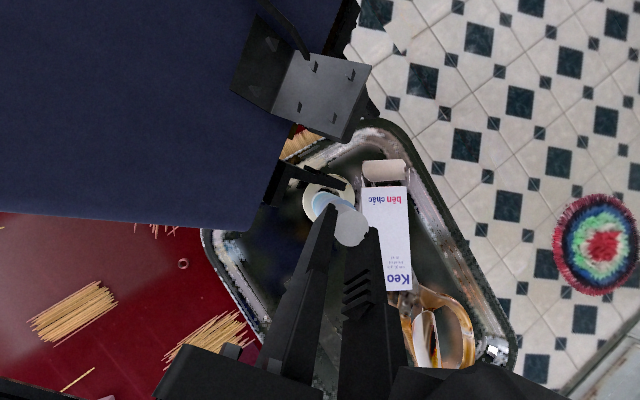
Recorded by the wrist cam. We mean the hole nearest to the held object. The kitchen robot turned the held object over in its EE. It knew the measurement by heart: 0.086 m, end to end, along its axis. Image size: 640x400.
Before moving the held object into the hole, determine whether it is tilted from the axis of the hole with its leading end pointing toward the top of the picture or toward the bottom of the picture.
up
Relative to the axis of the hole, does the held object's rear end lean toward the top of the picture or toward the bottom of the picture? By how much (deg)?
down, 6.9°
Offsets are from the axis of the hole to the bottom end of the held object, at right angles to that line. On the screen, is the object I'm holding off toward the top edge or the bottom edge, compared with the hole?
bottom
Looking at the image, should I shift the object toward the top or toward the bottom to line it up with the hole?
Shift it toward the top of the image.
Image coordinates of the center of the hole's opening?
(329, 200)
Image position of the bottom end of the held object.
(322, 203)
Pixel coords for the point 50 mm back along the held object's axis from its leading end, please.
(334, 213)
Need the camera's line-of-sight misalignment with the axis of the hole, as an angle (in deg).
9.4°
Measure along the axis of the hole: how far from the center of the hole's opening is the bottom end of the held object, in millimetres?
Unclear when looking along the axis: probably 0 to 13 mm. A look from the side would help.
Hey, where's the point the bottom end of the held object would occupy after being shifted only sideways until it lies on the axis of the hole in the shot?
(330, 199)
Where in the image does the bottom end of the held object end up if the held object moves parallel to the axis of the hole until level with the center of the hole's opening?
(322, 203)
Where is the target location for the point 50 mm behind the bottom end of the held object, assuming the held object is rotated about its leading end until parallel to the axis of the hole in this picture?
(333, 204)
